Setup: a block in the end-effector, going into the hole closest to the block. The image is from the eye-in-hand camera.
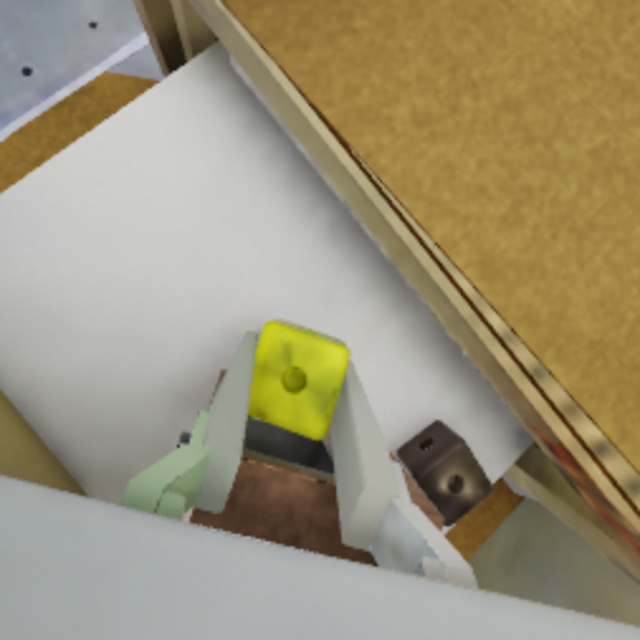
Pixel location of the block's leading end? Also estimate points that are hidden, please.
(281, 417)
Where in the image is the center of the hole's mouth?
(286, 443)
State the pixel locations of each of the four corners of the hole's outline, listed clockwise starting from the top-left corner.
(242, 415), (321, 439), (339, 476), (244, 448)
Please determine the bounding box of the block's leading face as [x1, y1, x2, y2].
[234, 394, 322, 445]
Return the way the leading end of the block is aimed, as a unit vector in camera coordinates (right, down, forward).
[-0.32, 0.93, -0.18]
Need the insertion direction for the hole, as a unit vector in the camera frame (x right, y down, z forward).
[-0.31, 0.94, -0.16]
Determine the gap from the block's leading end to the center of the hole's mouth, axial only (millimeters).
9.7 mm
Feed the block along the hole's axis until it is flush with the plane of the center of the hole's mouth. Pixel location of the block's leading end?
(273, 442)
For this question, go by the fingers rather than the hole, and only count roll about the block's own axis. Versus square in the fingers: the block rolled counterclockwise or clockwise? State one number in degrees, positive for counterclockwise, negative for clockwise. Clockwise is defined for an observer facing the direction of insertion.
-10
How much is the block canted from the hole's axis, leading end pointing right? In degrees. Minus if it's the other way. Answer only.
-1
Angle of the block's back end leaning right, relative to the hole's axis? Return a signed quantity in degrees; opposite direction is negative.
1
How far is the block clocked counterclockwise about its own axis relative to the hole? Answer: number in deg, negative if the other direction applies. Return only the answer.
-11
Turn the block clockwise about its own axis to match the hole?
No
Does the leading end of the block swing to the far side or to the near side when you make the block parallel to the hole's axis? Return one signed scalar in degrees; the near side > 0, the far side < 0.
-1
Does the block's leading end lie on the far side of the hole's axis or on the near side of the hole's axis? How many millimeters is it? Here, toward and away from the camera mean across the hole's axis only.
Hard to tell from this view: probably between 10.0 mm to the near side and 3.0 mm to the far side. A closer look or another angle would help.
